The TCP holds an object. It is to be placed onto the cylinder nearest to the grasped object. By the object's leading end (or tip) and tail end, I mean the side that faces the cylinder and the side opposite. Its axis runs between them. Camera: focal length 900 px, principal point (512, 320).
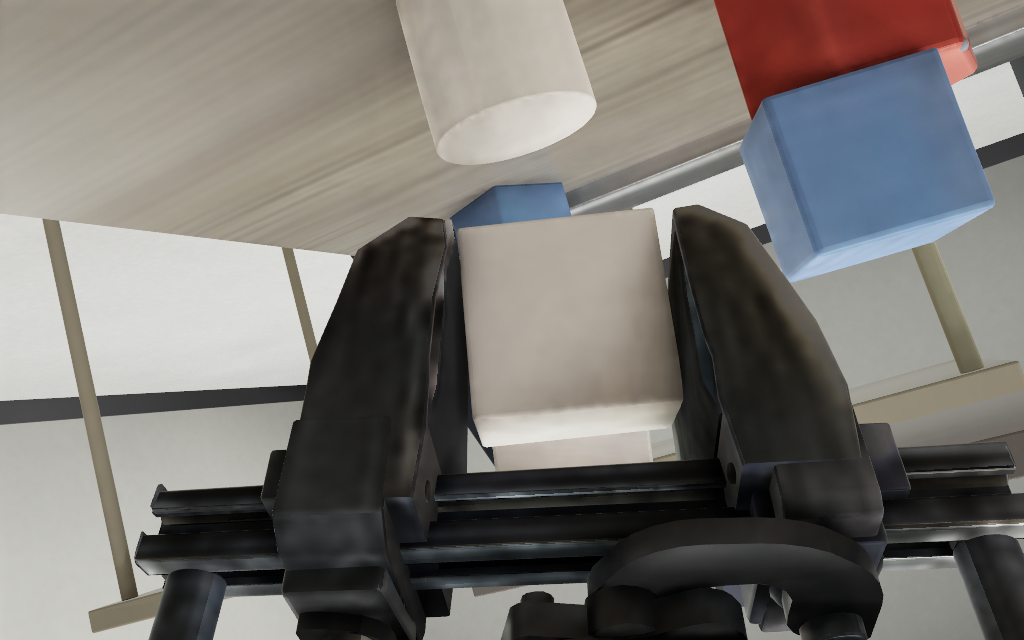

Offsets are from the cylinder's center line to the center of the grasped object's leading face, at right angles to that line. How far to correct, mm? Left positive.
-1.8 mm

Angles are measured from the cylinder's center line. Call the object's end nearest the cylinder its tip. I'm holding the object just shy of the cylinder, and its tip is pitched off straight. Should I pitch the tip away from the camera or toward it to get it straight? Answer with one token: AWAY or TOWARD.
TOWARD

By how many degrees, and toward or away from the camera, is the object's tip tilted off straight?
14 degrees, away from the camera.

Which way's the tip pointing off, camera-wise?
Away from the camera.

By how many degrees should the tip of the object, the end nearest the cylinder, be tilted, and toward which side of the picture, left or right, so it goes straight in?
9° to the left

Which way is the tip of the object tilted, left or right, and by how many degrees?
Right, 9 degrees
